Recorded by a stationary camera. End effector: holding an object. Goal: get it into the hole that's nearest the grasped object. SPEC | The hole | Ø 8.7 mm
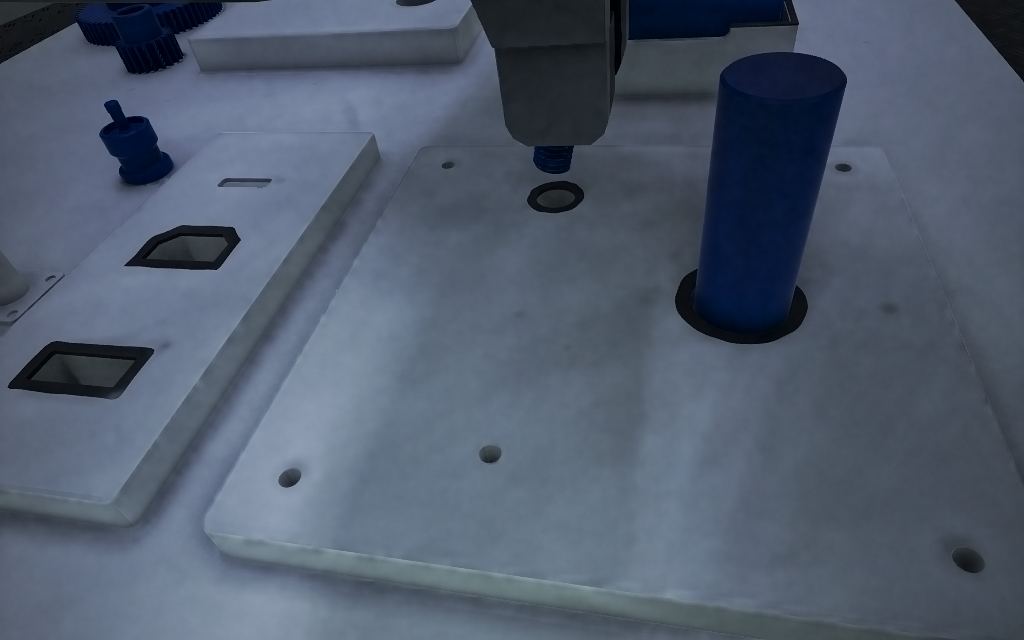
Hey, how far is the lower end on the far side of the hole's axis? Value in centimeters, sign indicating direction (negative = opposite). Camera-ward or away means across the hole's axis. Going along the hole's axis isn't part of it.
0.03
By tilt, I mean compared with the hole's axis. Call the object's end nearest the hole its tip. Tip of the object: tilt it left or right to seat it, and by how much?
Right by 11°
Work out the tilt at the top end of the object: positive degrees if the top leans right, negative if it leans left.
+11°
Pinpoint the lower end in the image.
(551, 164)
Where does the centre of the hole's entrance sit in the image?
(555, 196)
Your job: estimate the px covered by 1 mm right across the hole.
4.5
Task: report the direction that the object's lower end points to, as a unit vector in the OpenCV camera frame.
[-0.09, 0.71, 0.70]
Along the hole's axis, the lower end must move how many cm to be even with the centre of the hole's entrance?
0.81 cm
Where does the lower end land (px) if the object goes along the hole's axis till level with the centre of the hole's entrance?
(553, 196)
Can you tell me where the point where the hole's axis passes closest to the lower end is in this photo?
(553, 164)
